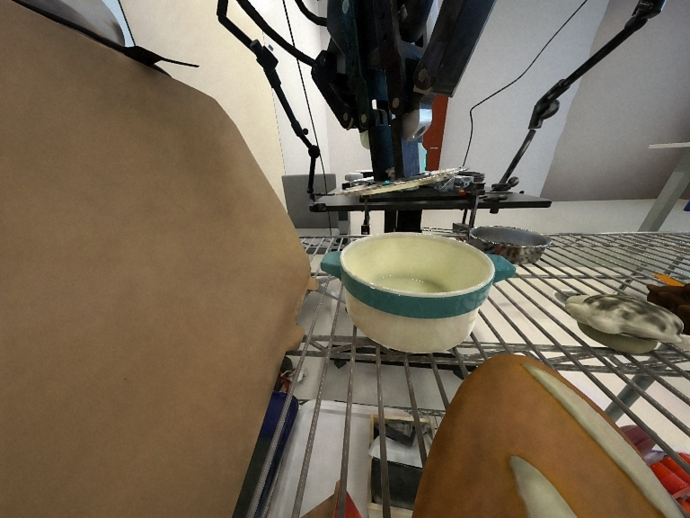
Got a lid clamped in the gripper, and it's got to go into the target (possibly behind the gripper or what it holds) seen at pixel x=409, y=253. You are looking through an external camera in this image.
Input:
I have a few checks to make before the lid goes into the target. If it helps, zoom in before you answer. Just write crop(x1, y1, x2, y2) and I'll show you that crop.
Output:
crop(240, 50, 570, 380)
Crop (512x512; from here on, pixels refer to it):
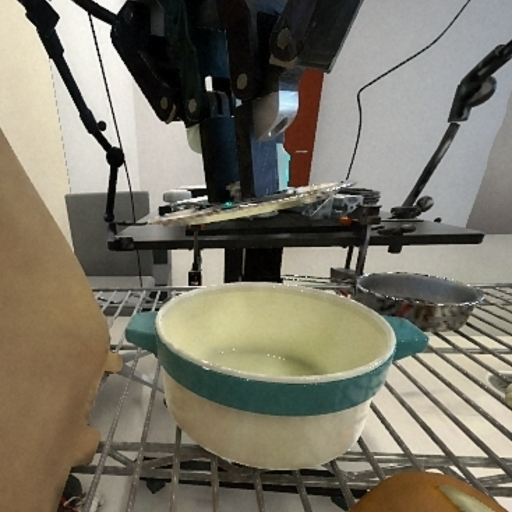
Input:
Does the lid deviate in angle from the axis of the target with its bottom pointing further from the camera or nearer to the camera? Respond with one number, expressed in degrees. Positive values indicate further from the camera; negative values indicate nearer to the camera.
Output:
-2.0
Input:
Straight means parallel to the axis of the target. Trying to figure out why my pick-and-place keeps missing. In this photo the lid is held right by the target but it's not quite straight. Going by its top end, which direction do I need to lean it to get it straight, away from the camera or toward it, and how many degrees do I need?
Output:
Toward the camera, 2.0°
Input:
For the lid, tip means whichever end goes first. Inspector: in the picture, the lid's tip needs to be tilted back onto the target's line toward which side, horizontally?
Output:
Left
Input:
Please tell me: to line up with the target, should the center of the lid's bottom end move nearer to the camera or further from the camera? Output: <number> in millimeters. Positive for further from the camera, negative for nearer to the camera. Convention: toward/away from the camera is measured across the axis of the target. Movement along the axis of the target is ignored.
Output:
-1.3
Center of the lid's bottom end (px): [243, 209]
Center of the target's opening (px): [263, 315]
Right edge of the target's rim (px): [384, 323]
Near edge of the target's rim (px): [264, 375]
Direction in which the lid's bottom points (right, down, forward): [0.19, 0.92, 0.35]
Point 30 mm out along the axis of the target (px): [269, 264]
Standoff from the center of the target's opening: 57.7 mm
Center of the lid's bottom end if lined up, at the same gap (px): [274, 209]
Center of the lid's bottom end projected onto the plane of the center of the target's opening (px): [237, 312]
